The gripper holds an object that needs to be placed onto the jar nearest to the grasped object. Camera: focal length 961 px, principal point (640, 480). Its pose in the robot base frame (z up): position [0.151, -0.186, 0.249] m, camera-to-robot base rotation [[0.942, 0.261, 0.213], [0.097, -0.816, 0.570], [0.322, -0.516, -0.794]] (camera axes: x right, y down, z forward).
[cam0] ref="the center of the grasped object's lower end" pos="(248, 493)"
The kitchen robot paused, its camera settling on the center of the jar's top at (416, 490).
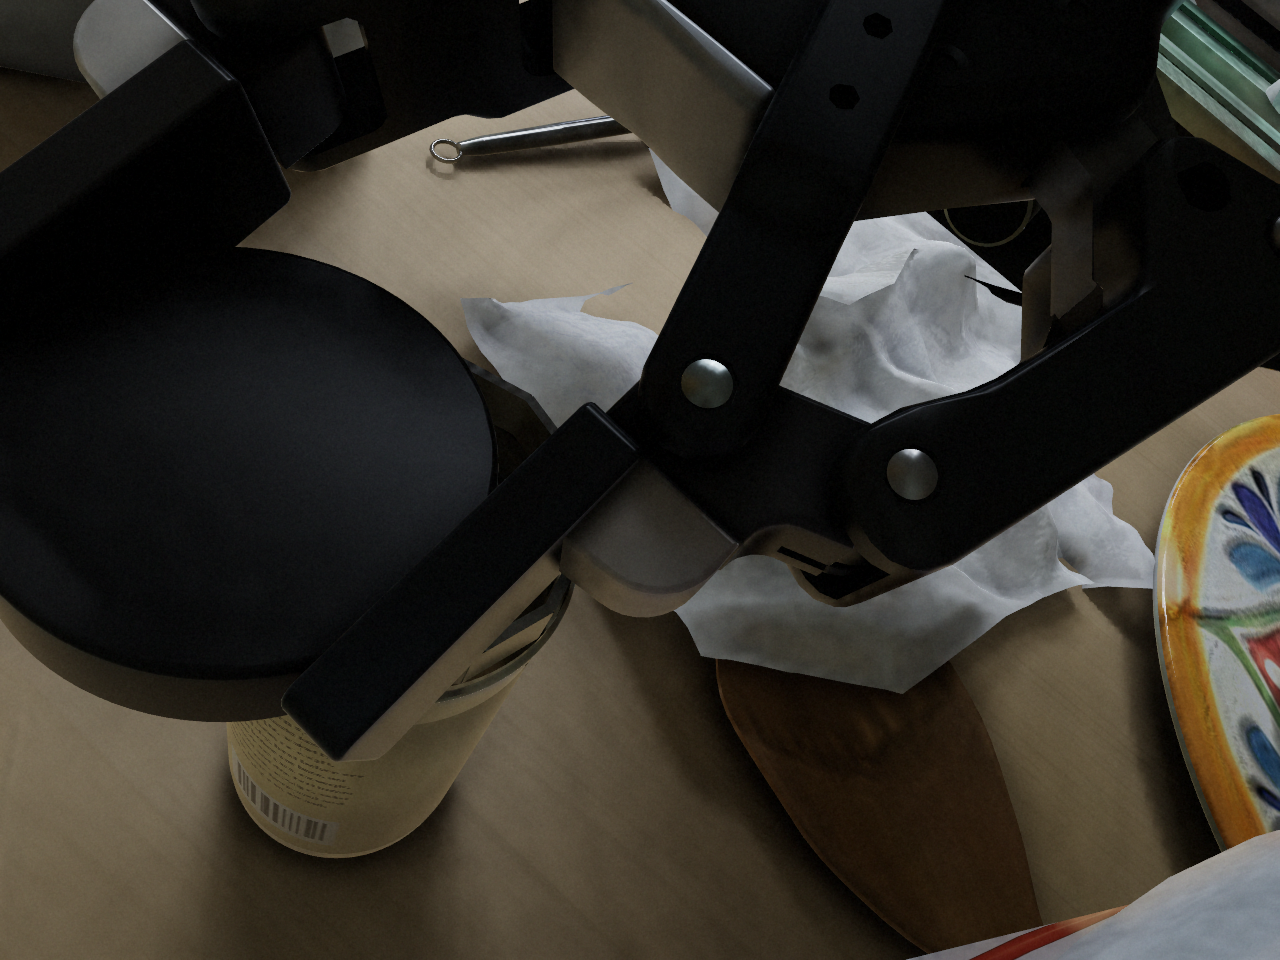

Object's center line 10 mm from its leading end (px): (248, 442)
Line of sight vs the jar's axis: 32 degrees
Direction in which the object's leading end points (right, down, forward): [-0.32, 0.51, 0.80]
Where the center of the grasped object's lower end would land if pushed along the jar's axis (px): (248, 514)
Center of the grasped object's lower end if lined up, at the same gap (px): (422, 469)

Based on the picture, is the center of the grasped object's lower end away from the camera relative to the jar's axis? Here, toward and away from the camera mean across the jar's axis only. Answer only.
No

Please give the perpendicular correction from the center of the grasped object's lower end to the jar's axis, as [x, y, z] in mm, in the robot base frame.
[16.9, 8.6, 0.0]

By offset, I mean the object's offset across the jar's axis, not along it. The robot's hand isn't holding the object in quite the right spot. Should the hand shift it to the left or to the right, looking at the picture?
It should shift it to the right.

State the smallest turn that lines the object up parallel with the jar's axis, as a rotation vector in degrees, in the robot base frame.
[0, 0, 0]

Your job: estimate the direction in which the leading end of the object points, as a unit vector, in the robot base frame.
[0.00, 0.01, -1.00]

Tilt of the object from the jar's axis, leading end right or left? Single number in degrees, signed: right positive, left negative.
0
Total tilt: 0 degrees
